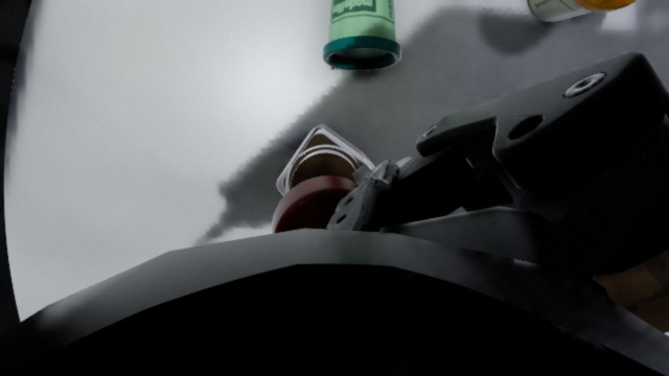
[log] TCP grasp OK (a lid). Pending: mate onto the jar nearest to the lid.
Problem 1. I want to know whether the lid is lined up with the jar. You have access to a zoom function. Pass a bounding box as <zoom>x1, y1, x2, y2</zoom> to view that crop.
<zoom>210, 110, 450, 350</zoom>
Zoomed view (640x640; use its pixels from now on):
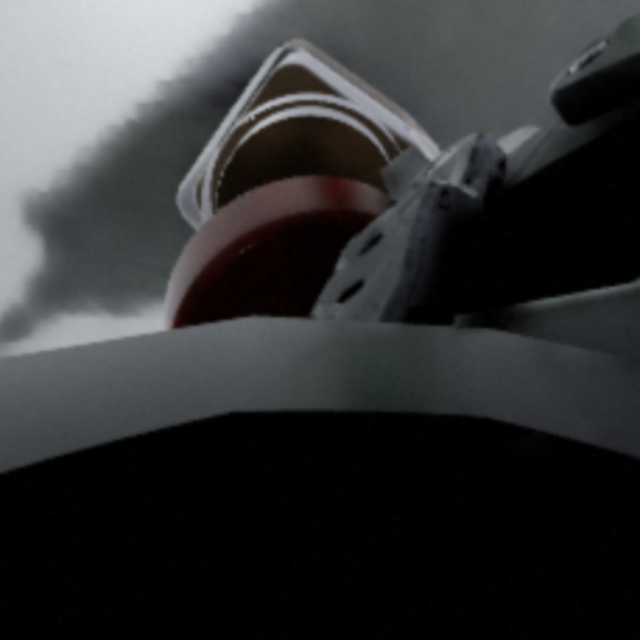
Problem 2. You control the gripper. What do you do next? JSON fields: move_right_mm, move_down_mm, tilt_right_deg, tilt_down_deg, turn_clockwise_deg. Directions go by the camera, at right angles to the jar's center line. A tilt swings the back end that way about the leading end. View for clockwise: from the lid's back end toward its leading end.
{"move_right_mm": -0.3, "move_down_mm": -11.7, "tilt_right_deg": -10, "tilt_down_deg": -10, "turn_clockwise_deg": 0}
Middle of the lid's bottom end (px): (307, 308)
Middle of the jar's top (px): (307, 207)
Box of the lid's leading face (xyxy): [165, 175, 443, 429]
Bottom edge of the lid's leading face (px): (304, 429)
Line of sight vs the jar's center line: 11°
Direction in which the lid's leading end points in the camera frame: [-0.18, -0.36, 0.92]
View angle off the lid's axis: 29°
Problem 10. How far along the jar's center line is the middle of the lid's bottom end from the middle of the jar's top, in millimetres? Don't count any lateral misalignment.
Unclear from nearly end-on: probably 16 to 34 mm. A side view would help.
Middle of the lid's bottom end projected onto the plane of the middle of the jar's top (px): (310, 271)
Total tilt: 14°
